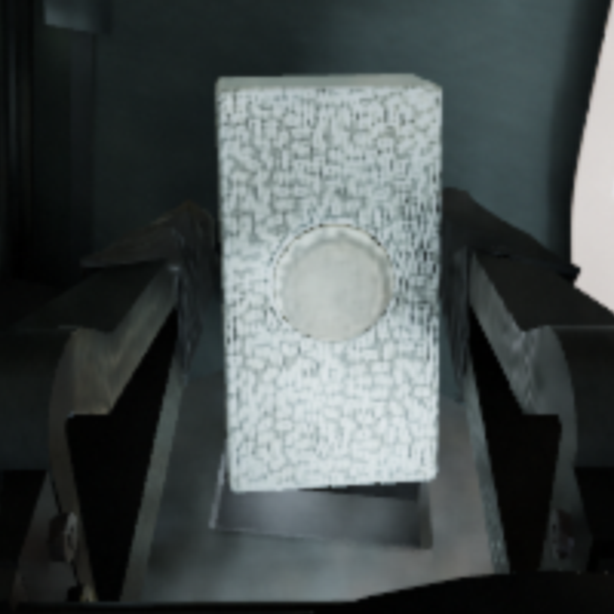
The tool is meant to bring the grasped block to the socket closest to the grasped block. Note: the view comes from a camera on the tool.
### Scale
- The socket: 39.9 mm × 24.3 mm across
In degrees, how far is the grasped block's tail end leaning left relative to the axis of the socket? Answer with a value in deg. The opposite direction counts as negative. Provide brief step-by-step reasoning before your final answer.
Leading end at (327, 460)
50 mm back along its center line: (326, 192)
If it were straight, that would be at (358, 221)
The difference has a component of 36.9 px left
At about 6.06 px/mm, that's 36.9 / 6.06 = 6.1 mm
Its tail end leans asin(6.1 / 50) = 7° that way, so its leading end points right
Answer: +7
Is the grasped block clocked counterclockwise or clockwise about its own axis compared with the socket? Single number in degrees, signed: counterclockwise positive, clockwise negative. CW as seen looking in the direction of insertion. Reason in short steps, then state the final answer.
Across its leading end, its midline runs from (228, 466) to (425, 455)
Matched to the socket, that would run from (229, 460) to (427, 461)
So it's rolled about 8° counterclockwise
Answer: +8
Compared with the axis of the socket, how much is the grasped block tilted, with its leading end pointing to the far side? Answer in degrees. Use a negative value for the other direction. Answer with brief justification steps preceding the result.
If it were straight, the grasped block would be seen about 48° from end-on
It's seen about 63° from end-on
Its tail end leans 63 - 48 = 15° to the far side, so its leading end points to the near side
Answer: -15
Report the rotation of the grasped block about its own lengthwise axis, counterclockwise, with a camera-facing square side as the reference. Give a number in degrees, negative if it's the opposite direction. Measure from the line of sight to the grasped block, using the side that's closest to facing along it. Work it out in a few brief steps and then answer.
Across its leading end, its midline runs from (228, 466) to (425, 455)
Square to the camera, that would run from (228, 461) to (426, 460)
So it's rolled about 7° counterclockwise
Answer: +7
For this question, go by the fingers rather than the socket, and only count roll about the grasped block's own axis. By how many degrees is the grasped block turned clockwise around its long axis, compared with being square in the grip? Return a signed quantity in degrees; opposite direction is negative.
-8
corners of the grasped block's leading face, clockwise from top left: (227, 441), (413, 431), (437, 481), (229, 494)
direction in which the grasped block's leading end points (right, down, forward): [0.01, 0.97, 0.23]
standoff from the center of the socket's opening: 7.7 mm
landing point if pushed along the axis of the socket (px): (323, 492)
